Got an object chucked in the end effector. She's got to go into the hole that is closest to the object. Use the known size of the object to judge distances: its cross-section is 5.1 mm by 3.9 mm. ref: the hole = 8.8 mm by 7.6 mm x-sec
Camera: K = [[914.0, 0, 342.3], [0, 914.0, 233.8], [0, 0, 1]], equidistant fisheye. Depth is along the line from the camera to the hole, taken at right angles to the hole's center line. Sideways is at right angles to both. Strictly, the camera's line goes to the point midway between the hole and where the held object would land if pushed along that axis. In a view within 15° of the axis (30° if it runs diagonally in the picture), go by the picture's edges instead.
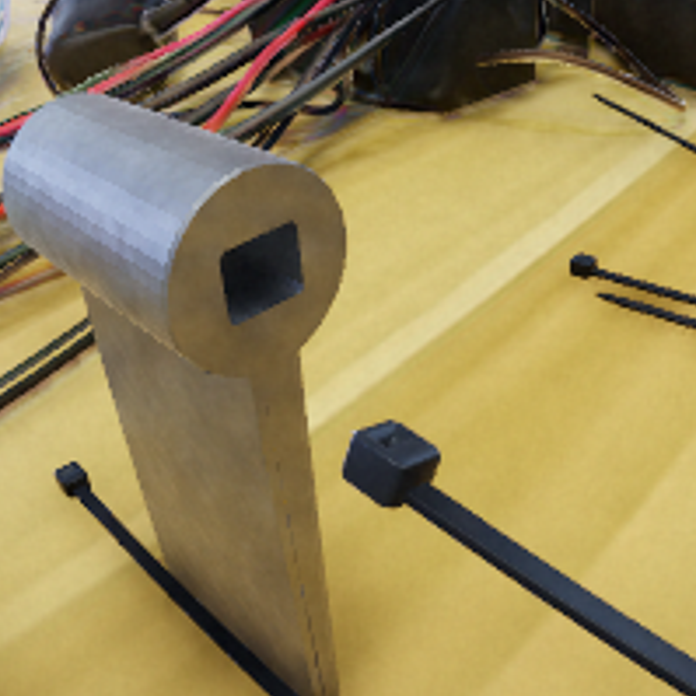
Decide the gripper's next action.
Swing the object's back end 4 deg toward the top of the picture and 7 deg nearer to the camera, pivoting on its leading end. Turn it 20 deg anticlockwise, as seen from its back end. Move the object 8.0 mm toward the top of the picture and 2.1 mm further from the camera. Then push it straight in.
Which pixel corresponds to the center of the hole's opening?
[263, 273]
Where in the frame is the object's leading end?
[363, 444]
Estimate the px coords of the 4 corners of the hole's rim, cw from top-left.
[218, 254], [296, 218], [304, 290], [230, 328]
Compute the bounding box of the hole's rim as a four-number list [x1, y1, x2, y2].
[218, 218, 304, 328]
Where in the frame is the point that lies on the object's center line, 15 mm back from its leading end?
[526, 557]
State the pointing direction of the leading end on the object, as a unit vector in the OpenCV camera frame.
[-0.70, -0.39, 0.60]
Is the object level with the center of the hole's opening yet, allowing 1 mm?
no
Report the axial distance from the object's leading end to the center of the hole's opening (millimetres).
20.6
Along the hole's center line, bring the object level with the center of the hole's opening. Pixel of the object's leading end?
[203, 341]
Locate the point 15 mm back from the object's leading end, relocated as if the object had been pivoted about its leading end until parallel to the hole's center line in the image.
[525, 542]
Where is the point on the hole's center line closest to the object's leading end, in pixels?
[431, 358]
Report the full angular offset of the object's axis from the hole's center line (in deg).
8
